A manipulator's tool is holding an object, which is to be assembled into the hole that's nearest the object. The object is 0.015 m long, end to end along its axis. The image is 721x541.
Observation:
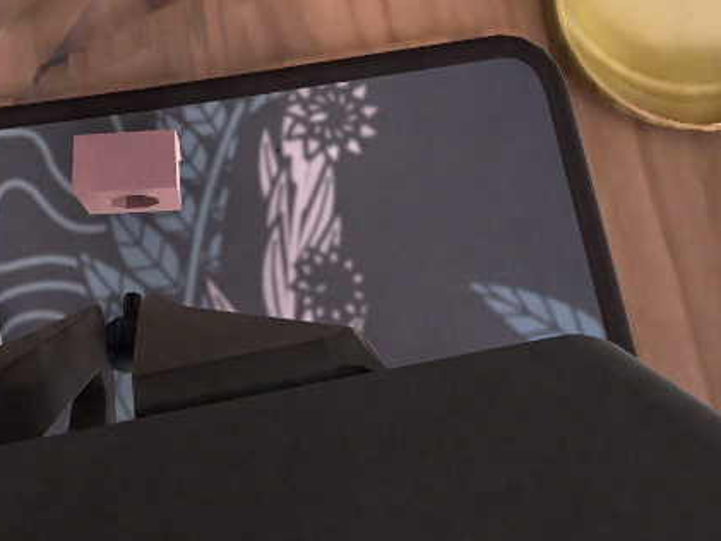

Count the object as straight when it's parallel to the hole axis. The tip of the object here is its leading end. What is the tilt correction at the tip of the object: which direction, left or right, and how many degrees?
Left, 4°
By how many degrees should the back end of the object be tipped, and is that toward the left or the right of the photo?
4°, toward the right.
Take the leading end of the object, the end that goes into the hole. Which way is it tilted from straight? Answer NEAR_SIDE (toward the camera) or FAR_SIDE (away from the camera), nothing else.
FAR_SIDE
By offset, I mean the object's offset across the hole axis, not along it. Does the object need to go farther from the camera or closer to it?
Closer to the camera, by 8 mm.
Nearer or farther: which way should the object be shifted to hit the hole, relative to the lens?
Nearer
